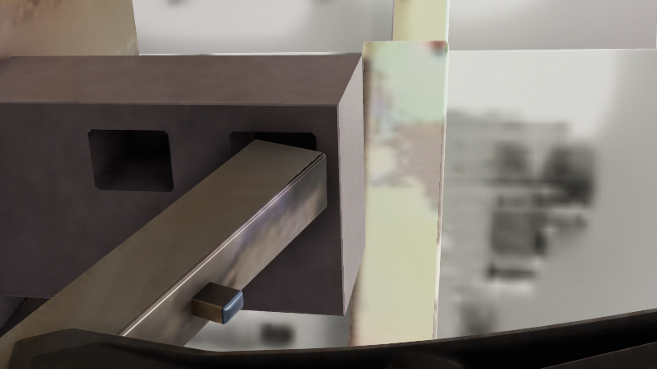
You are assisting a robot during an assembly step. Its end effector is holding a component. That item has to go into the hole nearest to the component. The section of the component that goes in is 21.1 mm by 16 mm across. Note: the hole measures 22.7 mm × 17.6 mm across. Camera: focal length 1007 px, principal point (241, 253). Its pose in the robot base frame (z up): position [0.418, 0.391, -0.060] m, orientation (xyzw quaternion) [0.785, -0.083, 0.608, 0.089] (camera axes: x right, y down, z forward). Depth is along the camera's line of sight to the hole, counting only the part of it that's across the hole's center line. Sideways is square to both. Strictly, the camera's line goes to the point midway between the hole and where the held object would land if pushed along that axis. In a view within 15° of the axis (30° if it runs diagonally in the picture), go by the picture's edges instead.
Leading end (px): (291, 172)
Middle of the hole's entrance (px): (273, 164)
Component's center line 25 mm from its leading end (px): (241, 215)
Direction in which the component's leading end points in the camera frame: [0.51, -0.47, 0.72]
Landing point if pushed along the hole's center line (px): (294, 167)
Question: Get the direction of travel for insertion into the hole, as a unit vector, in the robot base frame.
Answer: [0.97, 0.23, 0.00]
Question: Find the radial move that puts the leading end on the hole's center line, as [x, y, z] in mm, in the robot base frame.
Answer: [-0.2, 0.8, -5.3]
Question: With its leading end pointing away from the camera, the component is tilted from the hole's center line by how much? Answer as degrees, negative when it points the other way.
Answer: -11.6
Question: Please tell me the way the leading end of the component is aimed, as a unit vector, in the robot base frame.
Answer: [0.91, 0.27, 0.30]
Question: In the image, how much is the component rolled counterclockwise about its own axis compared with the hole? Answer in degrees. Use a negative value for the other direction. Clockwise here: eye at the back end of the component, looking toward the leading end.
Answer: -2.5
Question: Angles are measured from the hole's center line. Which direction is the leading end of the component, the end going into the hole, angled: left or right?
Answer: right
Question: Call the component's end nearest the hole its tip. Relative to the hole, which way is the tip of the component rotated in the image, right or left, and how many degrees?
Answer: Right, 13.4 degrees
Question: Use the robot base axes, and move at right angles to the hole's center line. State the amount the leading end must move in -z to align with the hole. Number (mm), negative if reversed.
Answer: 5
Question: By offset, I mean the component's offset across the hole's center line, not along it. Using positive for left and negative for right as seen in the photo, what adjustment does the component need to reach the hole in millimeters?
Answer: +5 mm
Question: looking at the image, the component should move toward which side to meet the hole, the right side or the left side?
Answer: the left side
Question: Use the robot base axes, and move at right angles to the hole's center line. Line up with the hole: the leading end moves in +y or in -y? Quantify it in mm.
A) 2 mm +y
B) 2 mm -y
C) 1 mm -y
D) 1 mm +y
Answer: D
